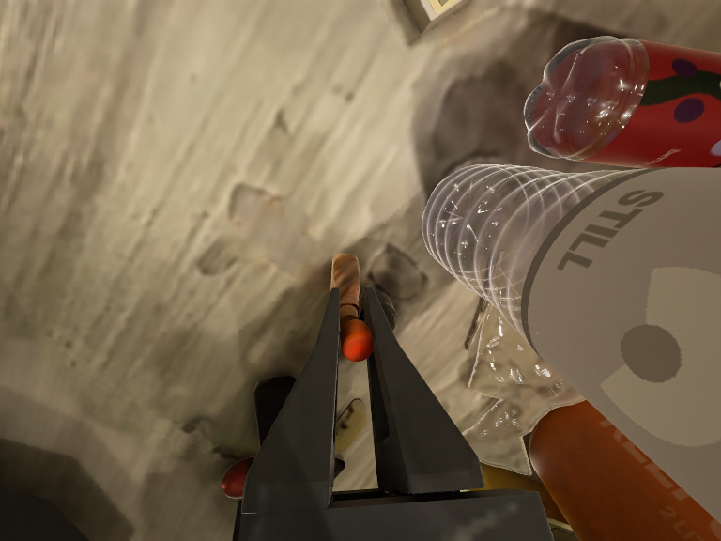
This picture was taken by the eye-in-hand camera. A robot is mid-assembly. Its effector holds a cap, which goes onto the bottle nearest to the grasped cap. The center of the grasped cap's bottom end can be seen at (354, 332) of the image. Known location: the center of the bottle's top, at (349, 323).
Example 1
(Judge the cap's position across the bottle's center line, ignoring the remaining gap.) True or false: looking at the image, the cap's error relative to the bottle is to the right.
True
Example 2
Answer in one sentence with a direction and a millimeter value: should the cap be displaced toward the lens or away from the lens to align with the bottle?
It should be displaced 3 mm away from the lens.
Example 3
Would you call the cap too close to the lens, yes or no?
Yes
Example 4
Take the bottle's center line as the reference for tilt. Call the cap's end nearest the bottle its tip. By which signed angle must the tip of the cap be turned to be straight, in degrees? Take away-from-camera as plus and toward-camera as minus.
-6°
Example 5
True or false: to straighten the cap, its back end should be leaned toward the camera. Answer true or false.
false
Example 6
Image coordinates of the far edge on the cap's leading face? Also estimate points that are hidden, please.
(356, 346)
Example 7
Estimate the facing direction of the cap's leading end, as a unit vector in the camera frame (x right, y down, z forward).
[-0.10, -0.24, 0.96]
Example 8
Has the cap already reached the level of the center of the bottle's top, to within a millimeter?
No
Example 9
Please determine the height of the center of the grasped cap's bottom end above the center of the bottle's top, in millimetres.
12 mm
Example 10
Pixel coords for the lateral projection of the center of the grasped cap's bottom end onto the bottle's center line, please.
(351, 338)
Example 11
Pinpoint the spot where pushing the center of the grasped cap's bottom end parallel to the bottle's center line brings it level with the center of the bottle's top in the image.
(352, 318)
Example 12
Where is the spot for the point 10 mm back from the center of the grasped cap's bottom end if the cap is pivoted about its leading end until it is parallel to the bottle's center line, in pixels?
(356, 347)
